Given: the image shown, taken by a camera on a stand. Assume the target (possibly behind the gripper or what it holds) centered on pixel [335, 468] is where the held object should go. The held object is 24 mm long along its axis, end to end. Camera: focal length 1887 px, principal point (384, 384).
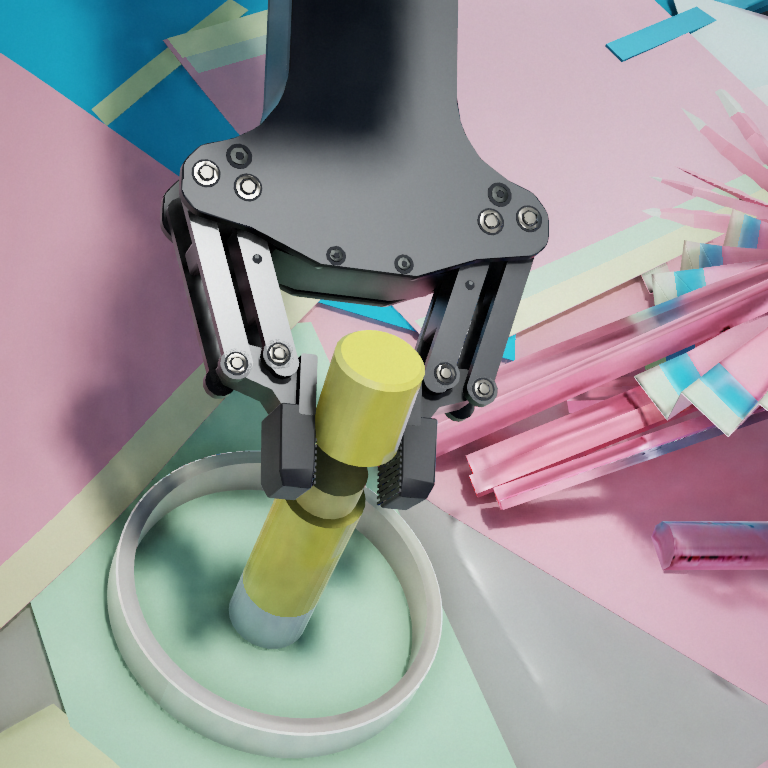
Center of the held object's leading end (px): (354, 435)
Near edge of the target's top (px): (324, 492)
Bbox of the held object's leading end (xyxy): [311, 405, 398, 467]
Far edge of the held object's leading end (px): (367, 410)
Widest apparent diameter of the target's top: 69 px
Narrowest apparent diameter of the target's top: 52 px
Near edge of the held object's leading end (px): (341, 462)
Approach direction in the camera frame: [-0.29, 0.62, 0.72]
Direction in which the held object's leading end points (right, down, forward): [-0.25, 0.75, 0.62]
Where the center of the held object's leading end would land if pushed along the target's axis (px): (336, 476)

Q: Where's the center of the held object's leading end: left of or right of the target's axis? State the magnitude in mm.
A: Right, 0.9 mm

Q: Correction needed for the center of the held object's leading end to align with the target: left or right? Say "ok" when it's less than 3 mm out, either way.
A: ok

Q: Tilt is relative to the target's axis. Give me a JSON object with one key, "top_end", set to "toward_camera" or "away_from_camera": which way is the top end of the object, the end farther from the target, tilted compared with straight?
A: {"top_end": "away_from_camera"}

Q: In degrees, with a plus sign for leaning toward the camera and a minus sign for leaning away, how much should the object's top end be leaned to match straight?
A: +8.3°

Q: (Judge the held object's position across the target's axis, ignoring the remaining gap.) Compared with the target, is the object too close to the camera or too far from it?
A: Too close

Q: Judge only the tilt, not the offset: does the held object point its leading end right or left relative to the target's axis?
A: Right
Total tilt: 9.6 degrees
